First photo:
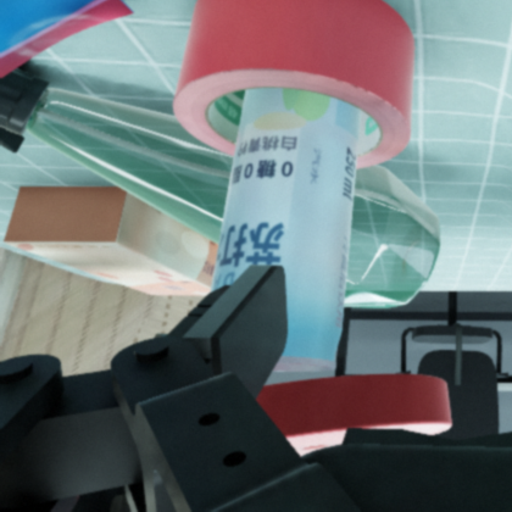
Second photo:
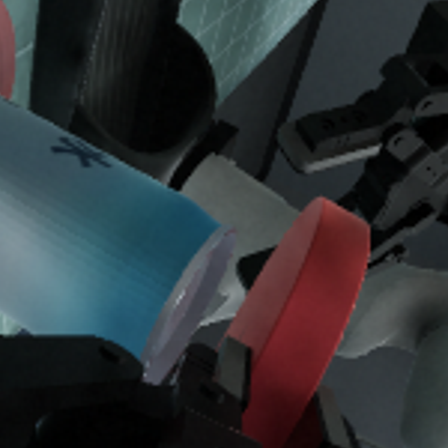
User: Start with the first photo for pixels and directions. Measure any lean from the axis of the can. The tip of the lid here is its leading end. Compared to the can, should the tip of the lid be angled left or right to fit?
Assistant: Right.
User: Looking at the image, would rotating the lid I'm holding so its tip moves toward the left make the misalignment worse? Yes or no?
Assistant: Yes
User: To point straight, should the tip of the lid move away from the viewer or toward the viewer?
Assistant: toward
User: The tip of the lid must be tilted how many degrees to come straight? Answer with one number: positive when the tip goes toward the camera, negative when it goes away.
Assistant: +7°
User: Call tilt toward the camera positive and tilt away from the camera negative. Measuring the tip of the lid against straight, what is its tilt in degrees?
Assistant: -7°
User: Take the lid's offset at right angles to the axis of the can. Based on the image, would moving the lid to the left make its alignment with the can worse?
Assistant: No
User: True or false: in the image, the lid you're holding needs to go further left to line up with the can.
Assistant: True
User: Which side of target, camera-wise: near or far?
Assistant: Near.
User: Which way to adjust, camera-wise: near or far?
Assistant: Far.
